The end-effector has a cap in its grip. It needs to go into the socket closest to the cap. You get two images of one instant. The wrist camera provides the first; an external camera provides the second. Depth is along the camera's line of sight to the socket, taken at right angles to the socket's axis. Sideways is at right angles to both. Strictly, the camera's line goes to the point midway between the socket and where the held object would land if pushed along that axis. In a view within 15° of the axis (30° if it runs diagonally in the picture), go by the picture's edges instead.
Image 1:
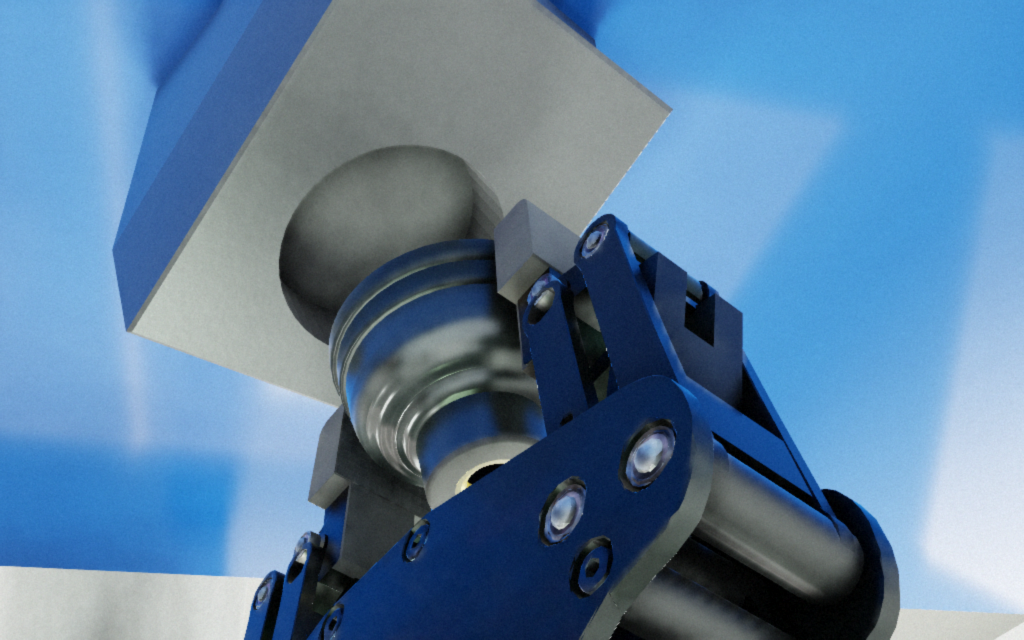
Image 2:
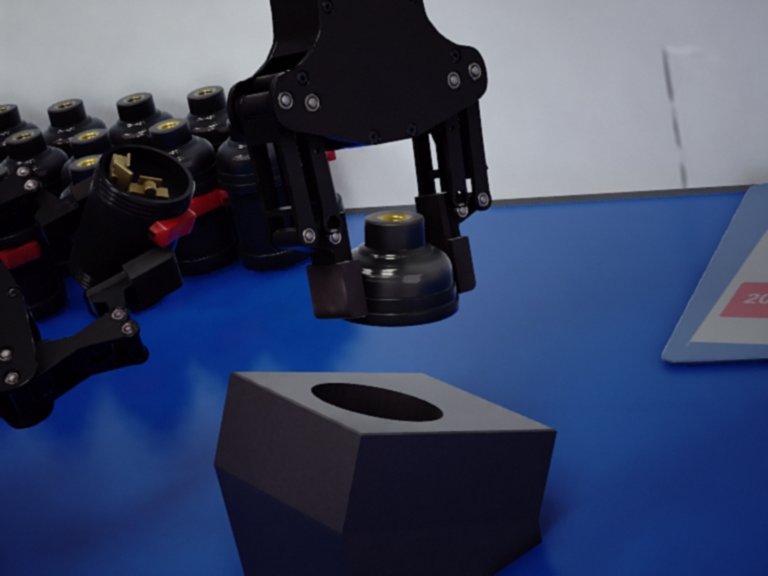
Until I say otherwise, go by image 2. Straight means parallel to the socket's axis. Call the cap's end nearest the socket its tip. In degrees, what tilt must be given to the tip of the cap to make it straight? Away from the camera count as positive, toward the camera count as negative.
-6°

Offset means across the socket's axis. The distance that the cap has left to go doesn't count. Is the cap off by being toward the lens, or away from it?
Away from the lens, 0.7 mm.

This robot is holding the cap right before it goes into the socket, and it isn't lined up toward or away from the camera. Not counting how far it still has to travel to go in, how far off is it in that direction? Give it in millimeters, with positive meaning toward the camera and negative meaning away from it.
-0.7 mm

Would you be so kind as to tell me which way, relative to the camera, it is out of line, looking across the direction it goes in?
Away from the camera

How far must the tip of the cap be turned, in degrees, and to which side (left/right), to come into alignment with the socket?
12 degrees, left

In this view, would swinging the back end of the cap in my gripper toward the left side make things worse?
Yes

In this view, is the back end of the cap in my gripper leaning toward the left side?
Yes
